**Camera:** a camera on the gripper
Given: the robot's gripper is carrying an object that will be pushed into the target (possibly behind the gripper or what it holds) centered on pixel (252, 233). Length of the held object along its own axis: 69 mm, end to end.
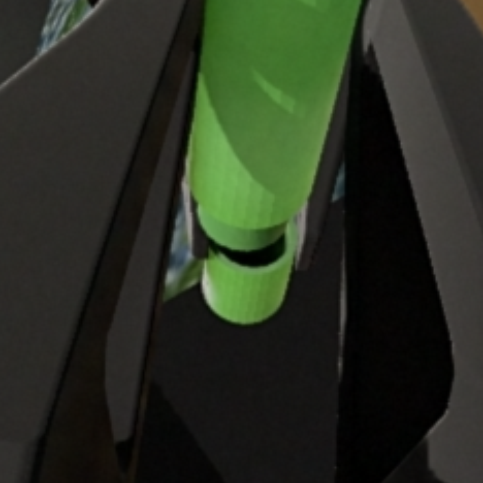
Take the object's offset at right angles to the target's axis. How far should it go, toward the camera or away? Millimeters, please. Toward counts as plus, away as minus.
-19.6 mm
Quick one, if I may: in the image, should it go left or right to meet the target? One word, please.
right
